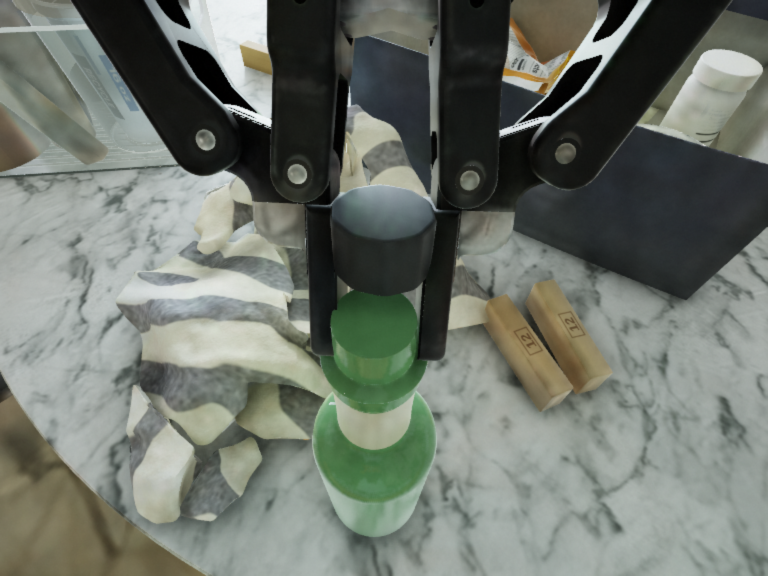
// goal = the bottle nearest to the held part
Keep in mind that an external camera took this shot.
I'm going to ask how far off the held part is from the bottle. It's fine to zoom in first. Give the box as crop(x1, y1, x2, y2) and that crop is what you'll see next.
crop(280, 150, 520, 390)
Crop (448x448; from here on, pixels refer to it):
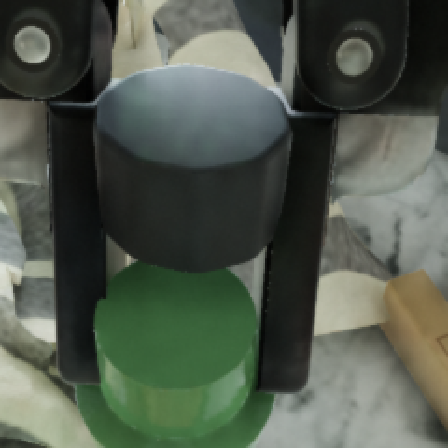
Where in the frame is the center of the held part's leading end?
x=189, y=212
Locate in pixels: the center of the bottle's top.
x=175, y=316
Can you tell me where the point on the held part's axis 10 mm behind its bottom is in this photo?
x=192, y=146
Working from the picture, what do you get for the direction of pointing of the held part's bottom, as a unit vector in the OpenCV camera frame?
[-0.04, 0.73, 0.68]
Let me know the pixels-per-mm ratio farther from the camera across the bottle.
6.9
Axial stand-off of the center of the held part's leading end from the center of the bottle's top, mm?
6 mm
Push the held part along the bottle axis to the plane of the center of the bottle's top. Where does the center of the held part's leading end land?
x=189, y=243
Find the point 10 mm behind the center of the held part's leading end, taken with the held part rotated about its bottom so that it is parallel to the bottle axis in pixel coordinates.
x=191, y=156
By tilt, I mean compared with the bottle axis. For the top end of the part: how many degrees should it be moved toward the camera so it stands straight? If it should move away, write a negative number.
+10°
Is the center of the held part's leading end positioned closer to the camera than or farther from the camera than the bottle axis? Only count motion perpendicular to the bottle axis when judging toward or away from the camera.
farther
